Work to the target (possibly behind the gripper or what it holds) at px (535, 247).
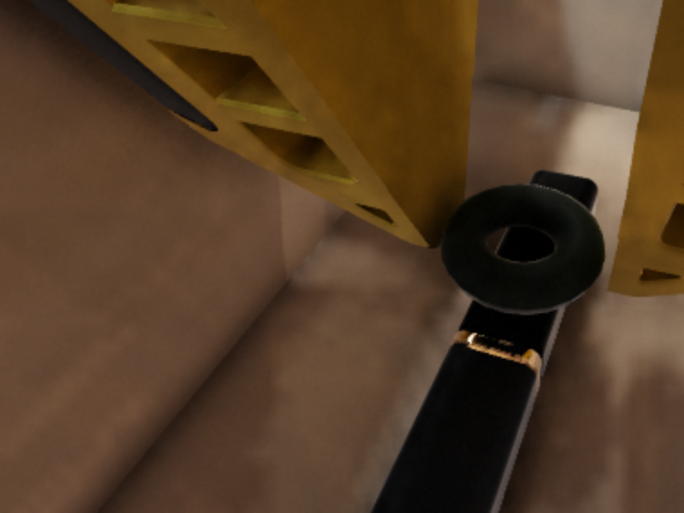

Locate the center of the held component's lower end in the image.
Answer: x=521, y=258

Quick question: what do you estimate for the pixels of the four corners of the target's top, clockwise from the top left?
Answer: x=535, y=165, x=598, y=177, x=533, y=363, x=451, y=339

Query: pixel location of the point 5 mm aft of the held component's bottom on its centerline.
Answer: x=522, y=234

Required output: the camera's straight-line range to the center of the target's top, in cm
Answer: 8.1 cm

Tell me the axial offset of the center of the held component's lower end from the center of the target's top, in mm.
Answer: 4.3 mm

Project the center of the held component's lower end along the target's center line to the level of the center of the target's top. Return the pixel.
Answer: x=521, y=274

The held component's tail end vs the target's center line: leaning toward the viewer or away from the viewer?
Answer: away

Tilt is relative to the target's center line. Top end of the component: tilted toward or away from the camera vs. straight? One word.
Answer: away

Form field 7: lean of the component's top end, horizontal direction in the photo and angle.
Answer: Right, 2°

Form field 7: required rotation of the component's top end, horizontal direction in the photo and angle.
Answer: Left, 2°

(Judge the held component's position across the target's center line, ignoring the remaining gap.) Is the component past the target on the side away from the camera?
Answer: No

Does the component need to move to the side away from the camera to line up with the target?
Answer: Yes

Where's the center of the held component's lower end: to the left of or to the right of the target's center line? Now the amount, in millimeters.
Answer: left, 2.3 mm

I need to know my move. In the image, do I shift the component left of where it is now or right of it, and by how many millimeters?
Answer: Right of it, 2.3 mm

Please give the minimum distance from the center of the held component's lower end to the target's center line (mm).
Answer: 6.9 mm

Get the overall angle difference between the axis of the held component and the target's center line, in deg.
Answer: 5 deg
